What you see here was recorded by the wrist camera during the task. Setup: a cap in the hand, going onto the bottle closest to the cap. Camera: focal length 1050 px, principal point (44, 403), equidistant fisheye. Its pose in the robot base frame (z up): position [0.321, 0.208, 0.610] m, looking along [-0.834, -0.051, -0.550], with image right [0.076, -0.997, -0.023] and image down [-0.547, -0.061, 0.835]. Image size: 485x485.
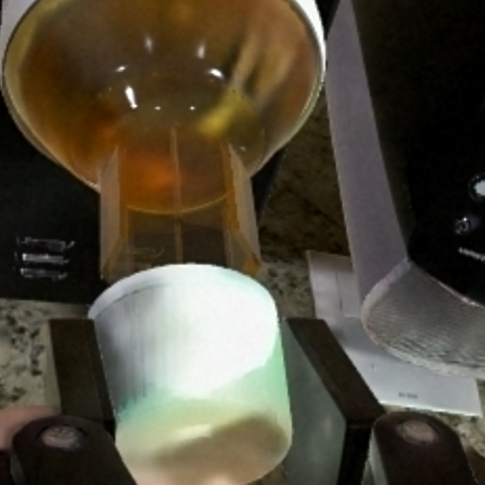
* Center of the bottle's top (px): (181, 270)
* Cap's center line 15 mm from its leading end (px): (186, 399)
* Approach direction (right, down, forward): [0.02, -0.83, 0.55]
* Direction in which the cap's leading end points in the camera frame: [0.02, -0.84, 0.54]
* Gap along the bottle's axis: 8 mm
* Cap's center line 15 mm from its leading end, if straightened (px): (186, 399)
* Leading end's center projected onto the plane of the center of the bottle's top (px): (178, 286)
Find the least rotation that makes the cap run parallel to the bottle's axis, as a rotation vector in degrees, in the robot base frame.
[0, 1, 0]
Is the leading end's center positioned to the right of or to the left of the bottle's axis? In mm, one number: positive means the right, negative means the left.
-1
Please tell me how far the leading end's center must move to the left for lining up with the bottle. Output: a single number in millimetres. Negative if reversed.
-1
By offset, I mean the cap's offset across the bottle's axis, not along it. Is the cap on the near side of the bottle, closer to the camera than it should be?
No
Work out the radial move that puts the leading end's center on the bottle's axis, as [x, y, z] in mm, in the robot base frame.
[4.3, 0.4, 0.0]
